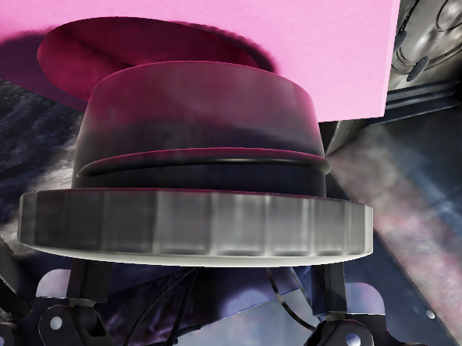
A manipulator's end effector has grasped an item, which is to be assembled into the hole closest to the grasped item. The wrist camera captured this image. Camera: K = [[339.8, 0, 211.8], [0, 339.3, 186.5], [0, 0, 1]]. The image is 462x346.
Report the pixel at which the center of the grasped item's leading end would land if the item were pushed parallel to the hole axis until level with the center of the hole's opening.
x=205, y=68
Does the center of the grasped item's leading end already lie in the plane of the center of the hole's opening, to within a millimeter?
No
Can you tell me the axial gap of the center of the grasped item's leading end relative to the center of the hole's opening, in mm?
13.6 mm
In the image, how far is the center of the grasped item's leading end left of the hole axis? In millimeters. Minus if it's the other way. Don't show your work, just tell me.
-16.3
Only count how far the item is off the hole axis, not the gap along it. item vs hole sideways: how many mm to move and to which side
16.3 mm, left
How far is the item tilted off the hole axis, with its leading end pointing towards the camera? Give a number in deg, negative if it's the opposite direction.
-1
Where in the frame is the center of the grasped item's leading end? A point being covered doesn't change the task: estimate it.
x=203, y=111
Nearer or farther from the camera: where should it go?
farther
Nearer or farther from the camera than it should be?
nearer
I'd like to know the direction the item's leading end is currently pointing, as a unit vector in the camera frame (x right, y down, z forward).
[0.03, -0.99, 0.12]
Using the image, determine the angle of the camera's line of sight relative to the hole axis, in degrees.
67°
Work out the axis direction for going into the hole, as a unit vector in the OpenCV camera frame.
[0.04, -0.99, 0.11]
